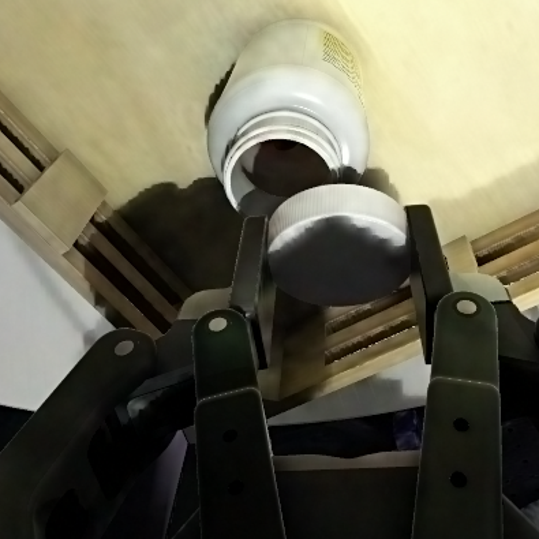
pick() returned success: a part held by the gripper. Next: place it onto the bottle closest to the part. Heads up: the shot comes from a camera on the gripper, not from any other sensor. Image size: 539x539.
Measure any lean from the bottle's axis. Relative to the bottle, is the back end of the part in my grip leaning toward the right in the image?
Yes
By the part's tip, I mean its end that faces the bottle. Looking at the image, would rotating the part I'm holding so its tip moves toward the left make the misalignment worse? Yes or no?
Yes
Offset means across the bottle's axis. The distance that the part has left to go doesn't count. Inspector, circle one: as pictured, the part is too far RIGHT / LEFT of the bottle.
Right
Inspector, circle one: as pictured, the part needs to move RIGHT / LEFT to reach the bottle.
Left
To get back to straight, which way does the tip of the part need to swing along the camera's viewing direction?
Away from the camera
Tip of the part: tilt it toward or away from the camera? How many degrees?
Away, 14°
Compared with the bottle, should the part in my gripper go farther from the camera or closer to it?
It should go closer to the camera.
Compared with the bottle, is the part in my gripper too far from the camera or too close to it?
It's too far from the camera.
